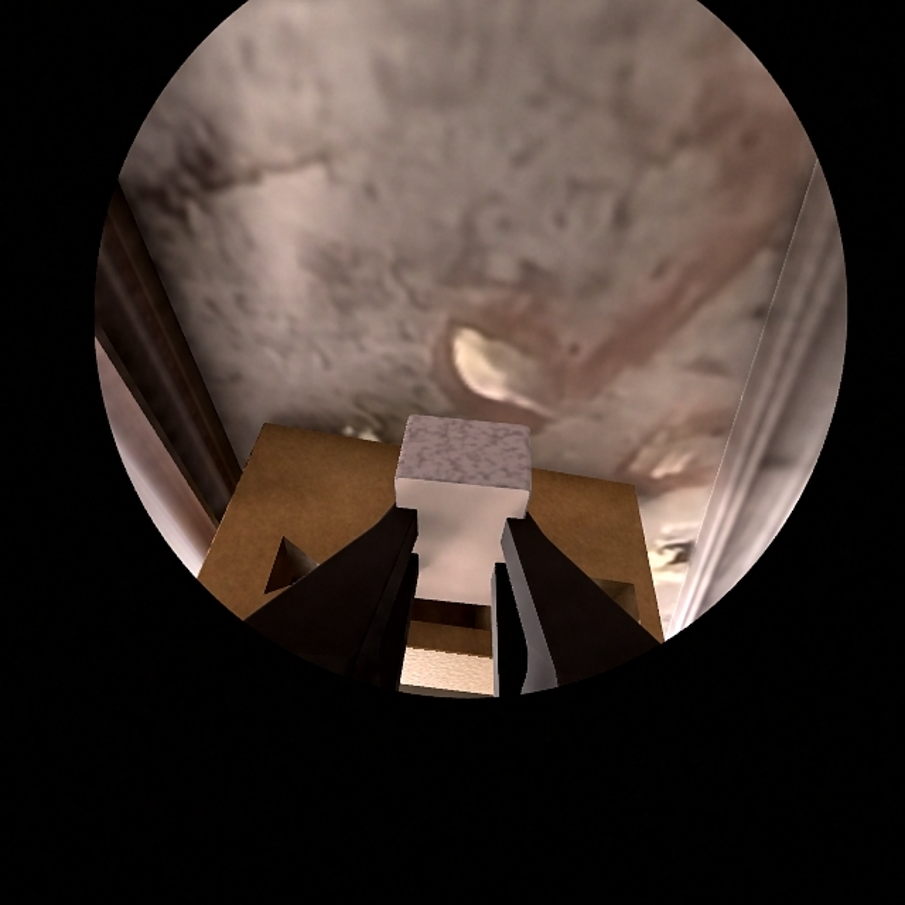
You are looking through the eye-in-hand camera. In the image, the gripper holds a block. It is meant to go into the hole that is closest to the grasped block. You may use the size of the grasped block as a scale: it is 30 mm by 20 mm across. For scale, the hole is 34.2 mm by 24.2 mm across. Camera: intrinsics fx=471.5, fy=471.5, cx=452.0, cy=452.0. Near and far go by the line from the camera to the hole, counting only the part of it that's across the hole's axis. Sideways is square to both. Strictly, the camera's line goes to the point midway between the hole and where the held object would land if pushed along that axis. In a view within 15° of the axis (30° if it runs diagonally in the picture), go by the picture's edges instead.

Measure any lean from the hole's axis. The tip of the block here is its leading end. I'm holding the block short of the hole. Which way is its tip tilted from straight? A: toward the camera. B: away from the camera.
A
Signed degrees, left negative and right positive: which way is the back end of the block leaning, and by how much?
-8.5°
